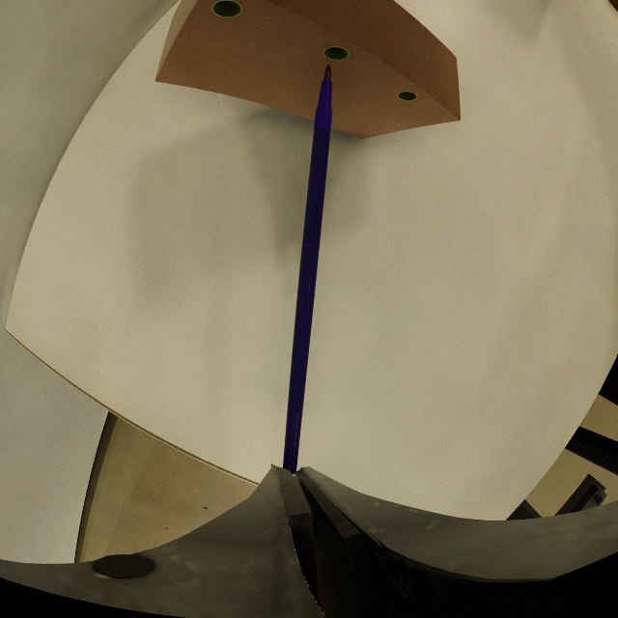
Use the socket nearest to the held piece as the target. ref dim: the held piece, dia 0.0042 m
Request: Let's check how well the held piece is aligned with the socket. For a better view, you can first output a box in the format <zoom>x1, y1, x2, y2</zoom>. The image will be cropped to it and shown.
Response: <zoom>260, 30, 400, 170</zoom>
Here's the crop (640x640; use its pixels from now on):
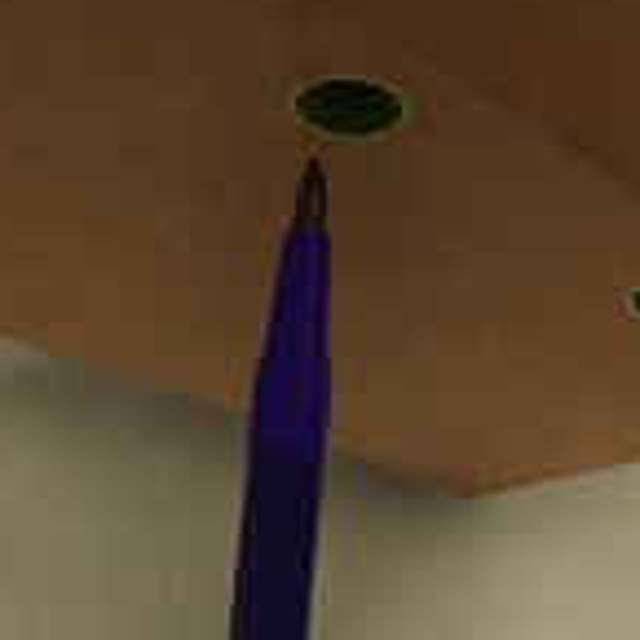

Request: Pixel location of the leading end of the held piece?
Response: (315, 161)

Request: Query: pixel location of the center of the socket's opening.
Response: (348, 108)

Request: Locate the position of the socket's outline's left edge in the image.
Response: (295, 104)

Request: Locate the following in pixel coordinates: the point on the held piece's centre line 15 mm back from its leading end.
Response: (292, 390)

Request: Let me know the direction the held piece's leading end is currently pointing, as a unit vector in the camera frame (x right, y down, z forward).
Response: [0.10, -0.97, -0.20]

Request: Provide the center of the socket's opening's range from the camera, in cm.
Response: 8.5 cm

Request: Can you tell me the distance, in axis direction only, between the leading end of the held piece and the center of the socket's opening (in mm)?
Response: 3

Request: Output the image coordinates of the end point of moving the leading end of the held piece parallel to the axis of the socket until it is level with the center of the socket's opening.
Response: (318, 124)

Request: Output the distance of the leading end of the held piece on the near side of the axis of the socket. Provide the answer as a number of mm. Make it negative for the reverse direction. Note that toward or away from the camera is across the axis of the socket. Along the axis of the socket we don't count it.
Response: -2

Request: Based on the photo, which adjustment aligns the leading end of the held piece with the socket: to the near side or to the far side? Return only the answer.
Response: near side

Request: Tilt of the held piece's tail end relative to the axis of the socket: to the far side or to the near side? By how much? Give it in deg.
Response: 0 degrees

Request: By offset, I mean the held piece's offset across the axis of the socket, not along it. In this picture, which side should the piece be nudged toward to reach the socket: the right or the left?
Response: It should be nudged toward the right.

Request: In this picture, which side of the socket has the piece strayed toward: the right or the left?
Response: It has strayed toward the left.

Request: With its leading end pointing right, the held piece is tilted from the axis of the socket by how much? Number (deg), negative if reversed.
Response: 1
